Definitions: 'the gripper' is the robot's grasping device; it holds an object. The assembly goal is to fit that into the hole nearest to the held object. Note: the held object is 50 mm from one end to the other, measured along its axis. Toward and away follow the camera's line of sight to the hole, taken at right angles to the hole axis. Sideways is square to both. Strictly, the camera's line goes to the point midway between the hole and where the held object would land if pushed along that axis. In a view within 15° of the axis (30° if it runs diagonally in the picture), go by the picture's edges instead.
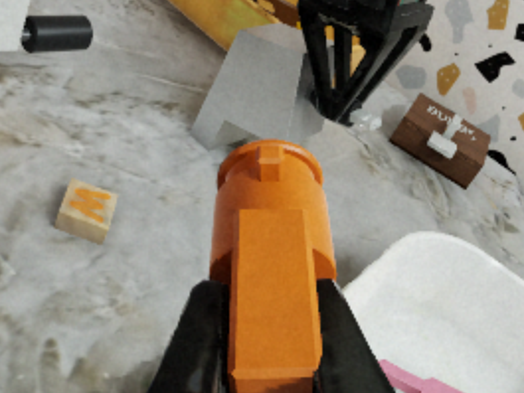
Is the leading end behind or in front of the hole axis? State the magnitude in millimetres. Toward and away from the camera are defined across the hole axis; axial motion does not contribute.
Hard to tell from this view: probably between 7 mm in front and 6 mm behind. A closer look or another angle would help.
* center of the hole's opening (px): [314, 90]
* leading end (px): [312, 95]
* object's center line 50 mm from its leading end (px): [378, 125]
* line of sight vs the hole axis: 63°
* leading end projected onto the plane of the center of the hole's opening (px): [311, 94]
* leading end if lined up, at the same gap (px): [316, 90]
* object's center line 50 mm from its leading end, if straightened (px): [379, 122]
